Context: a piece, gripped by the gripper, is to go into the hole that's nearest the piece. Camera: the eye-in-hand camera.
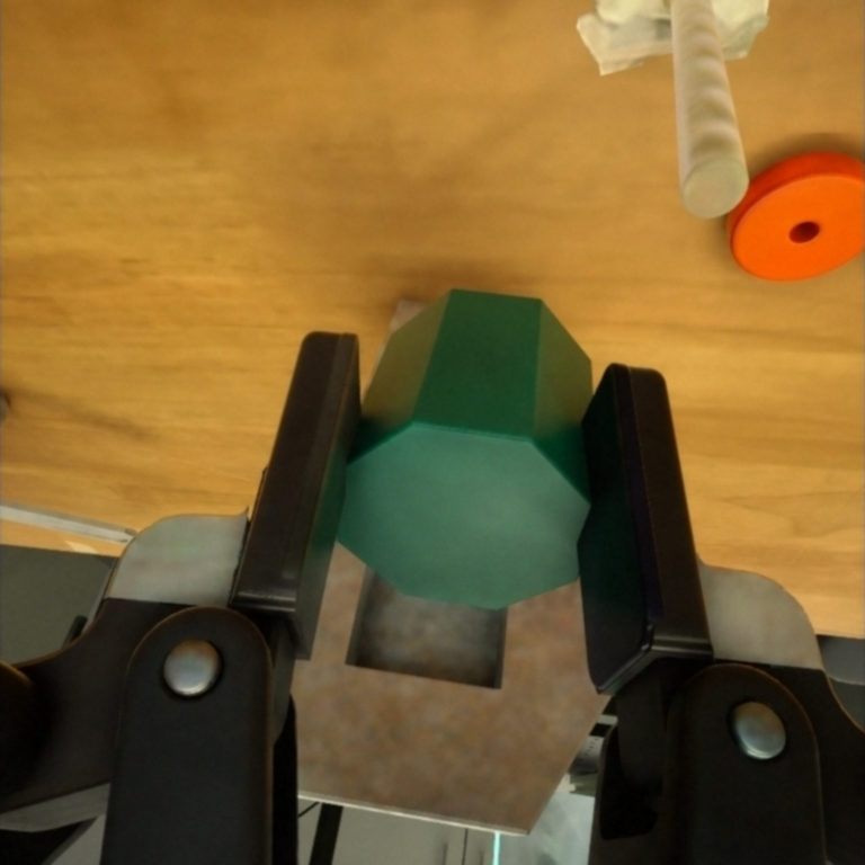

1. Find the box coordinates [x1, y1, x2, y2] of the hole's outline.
[344, 519, 513, 690]
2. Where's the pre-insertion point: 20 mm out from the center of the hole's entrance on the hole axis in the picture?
(435, 572)
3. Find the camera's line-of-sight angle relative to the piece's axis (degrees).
42°
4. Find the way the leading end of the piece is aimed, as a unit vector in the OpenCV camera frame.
[-0.05, 0.77, 0.64]
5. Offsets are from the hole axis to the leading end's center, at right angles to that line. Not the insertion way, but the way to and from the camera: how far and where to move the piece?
3.8 mm farther from the camera
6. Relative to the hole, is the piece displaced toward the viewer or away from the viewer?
Toward the viewer
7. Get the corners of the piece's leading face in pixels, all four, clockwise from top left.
(432, 446), (518, 458), (505, 613), (395, 595)
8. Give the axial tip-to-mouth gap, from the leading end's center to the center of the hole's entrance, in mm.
60.5 mm
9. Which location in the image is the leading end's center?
(464, 519)
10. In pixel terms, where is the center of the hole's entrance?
(434, 598)
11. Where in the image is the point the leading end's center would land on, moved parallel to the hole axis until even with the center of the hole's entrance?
(450, 614)
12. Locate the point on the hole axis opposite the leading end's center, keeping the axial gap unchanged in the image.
(440, 498)
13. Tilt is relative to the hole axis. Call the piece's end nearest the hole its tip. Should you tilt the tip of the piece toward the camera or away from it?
away
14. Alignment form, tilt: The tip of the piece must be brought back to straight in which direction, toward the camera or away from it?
The tip must be brought back 17° away from the camera.
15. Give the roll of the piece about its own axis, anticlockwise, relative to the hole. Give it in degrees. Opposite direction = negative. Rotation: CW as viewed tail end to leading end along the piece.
-1
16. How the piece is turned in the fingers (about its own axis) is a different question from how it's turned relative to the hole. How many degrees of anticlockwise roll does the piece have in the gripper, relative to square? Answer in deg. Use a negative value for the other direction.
-6
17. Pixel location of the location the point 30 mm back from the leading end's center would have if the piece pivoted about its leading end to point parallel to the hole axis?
(476, 432)
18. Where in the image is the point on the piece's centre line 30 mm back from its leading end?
(479, 390)
